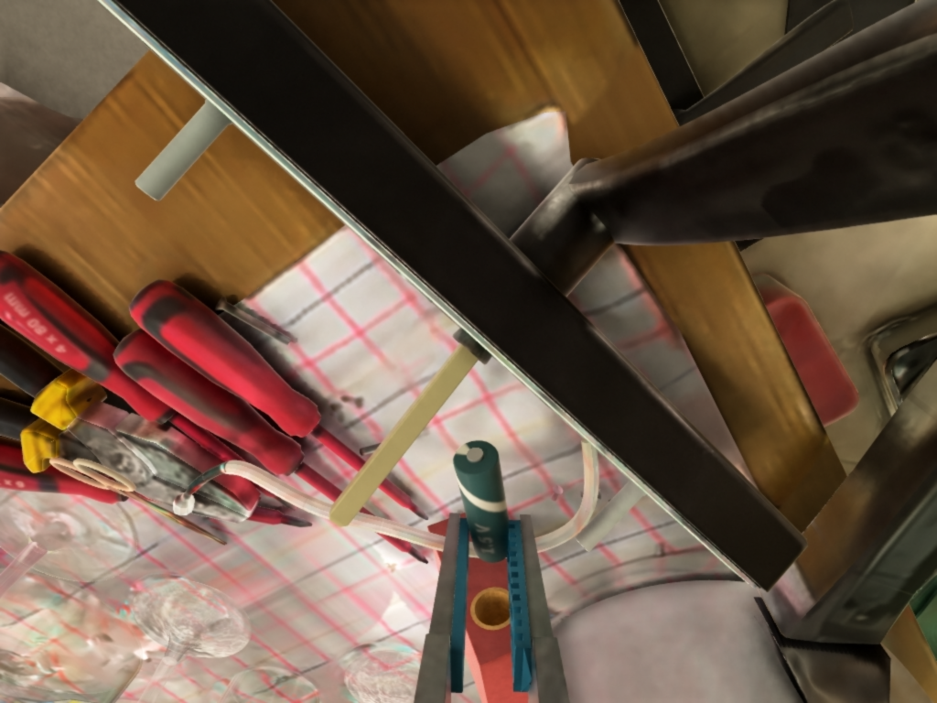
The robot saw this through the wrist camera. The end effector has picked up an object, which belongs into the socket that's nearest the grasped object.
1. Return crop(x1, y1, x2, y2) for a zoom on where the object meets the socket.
crop(370, 360, 680, 670)
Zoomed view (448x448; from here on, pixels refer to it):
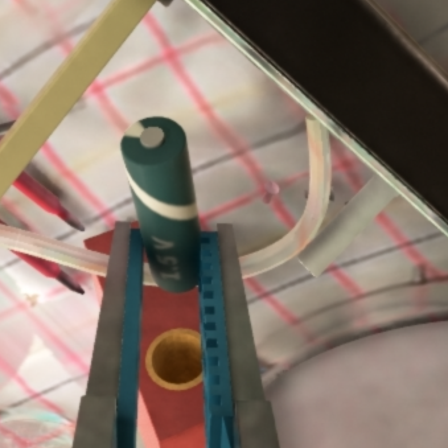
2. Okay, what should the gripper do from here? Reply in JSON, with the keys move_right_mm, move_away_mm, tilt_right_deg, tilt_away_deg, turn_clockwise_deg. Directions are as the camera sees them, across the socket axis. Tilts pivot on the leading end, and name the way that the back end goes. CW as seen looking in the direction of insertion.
{"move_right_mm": -3.8, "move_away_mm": 2.9, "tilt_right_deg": 1, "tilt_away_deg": 10, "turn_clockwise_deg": 0}
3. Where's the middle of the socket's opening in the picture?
x=179, y=358
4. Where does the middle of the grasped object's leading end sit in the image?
x=178, y=268
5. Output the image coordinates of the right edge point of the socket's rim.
x=206, y=352
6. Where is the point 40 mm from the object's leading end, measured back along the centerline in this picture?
x=156, y=160
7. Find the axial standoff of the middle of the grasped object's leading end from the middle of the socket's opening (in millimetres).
35.6 mm
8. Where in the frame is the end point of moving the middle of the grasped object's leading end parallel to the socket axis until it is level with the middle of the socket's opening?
x=195, y=365
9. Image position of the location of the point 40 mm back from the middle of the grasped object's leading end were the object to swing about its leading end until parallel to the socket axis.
x=156, y=135
